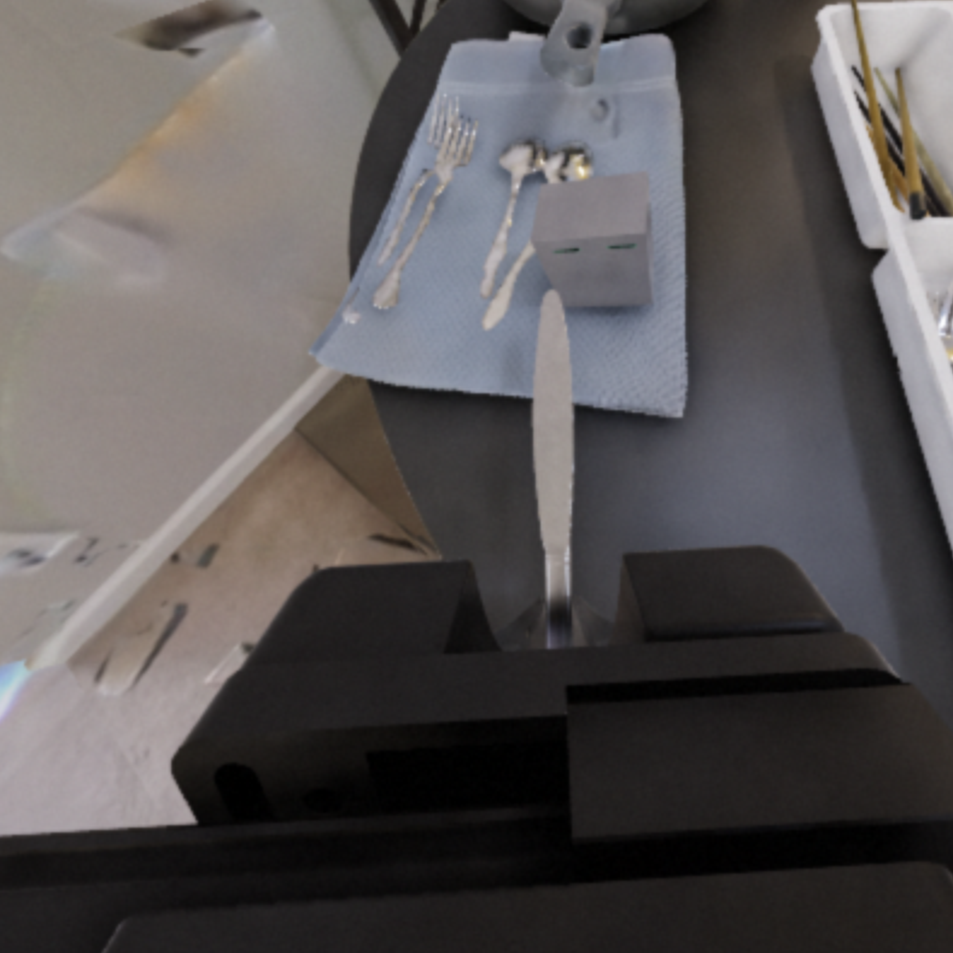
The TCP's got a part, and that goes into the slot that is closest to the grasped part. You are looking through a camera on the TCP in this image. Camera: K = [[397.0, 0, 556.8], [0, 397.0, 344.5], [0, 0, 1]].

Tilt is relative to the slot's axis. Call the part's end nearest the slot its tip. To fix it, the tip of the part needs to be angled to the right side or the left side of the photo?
It needs to be angled to the right side.
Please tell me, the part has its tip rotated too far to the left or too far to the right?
Too far to the left.
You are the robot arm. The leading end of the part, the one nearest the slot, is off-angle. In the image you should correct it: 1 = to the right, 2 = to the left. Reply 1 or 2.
1
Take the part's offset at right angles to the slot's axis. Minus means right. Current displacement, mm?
5 mm
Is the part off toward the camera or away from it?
away
